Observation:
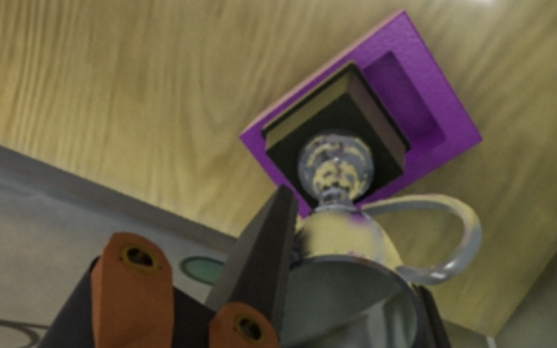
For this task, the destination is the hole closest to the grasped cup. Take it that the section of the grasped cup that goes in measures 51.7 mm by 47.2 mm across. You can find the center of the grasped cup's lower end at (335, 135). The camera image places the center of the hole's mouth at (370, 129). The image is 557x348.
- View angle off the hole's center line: 14 deg
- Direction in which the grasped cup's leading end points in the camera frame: [0.10, -0.52, 0.85]
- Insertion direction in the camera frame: [0.16, -0.46, 0.88]
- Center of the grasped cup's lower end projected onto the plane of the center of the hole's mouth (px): (339, 121)
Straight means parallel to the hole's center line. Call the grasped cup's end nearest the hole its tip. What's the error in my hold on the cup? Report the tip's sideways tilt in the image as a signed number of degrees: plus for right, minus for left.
-4°
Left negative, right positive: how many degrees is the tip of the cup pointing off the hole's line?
-4°
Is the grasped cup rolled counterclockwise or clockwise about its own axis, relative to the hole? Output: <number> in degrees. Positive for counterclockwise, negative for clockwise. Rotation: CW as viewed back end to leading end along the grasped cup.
0
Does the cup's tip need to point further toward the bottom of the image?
Yes
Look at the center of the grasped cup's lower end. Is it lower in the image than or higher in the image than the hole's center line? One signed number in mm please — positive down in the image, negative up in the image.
-3
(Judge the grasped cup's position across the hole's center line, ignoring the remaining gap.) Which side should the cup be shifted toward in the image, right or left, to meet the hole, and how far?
Right, 16 mm
